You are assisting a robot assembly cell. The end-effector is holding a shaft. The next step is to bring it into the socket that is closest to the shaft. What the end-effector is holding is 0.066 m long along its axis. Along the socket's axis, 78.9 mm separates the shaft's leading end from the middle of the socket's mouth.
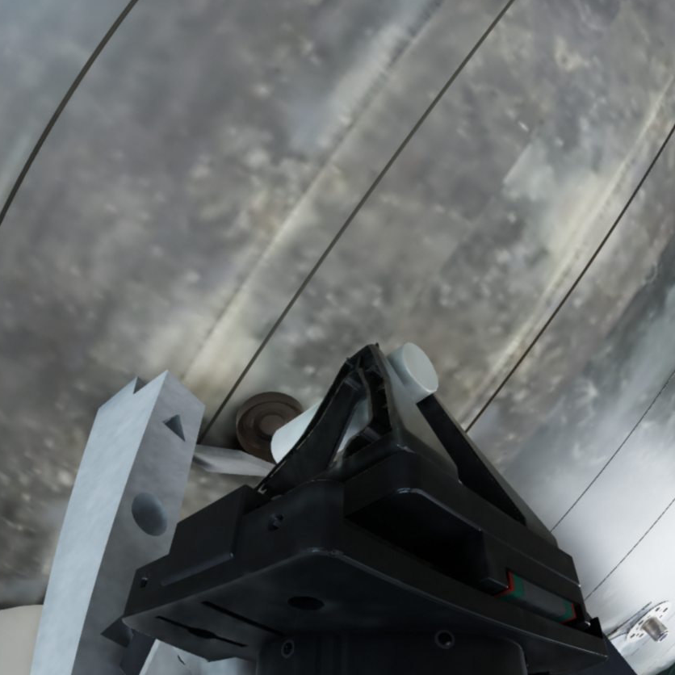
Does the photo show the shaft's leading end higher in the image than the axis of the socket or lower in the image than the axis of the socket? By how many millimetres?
Lower, 5 mm
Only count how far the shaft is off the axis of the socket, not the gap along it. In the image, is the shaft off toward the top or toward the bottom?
Bottom
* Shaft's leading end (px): (289, 451)
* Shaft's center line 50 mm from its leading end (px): (386, 392)
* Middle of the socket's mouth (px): (150, 513)
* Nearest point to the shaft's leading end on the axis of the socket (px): (279, 442)
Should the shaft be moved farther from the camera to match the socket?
No
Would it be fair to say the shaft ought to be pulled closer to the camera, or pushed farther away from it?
pulled
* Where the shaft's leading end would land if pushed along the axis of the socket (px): (159, 521)
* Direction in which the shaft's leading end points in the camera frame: [-0.75, 0.57, 0.33]
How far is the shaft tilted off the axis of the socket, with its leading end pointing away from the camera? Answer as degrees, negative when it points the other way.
12
